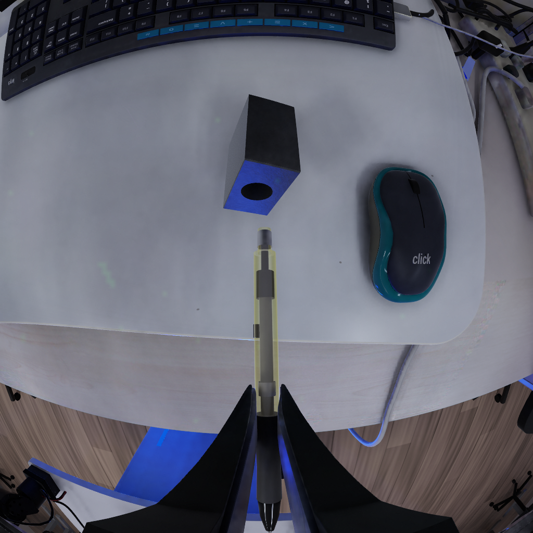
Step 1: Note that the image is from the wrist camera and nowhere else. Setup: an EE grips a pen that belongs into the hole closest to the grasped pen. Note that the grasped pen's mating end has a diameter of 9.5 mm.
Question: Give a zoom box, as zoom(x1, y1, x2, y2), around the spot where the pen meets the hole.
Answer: zoom(190, 160, 340, 310)
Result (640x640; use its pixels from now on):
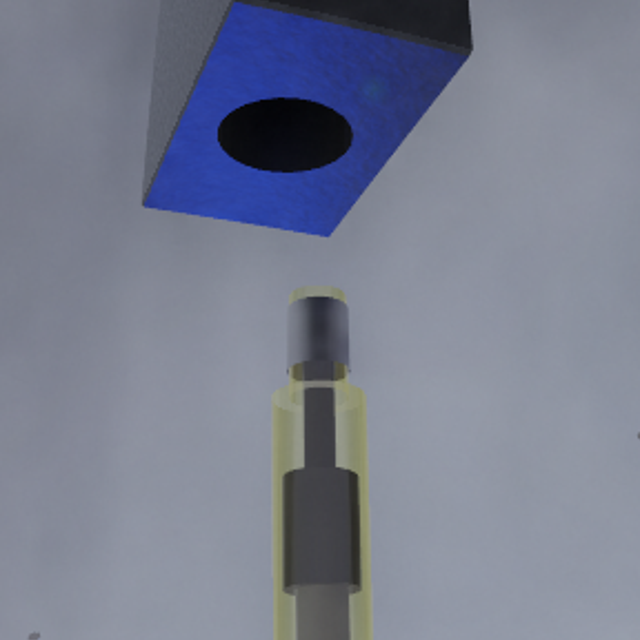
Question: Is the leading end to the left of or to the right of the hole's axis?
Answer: right
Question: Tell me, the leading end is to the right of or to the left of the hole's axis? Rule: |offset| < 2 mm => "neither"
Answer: right
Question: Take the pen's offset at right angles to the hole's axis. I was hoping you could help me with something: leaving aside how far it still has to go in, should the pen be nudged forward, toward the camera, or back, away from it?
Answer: forward
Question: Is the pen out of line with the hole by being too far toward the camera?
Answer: No
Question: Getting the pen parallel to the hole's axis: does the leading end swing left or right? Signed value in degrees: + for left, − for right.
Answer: -0.9
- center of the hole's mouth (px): x=285, y=136
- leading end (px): x=317, y=297
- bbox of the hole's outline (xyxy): [217, 97, 353, 172]
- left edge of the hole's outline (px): x=217, y=136
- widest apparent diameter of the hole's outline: 136 px
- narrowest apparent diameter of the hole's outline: 75 px
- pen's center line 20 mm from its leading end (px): x=320, y=480
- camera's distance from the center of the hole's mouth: 11.5 cm
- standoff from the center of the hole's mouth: 12.6 mm
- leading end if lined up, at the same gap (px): x=283, y=245
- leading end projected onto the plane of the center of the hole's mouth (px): x=317, y=195
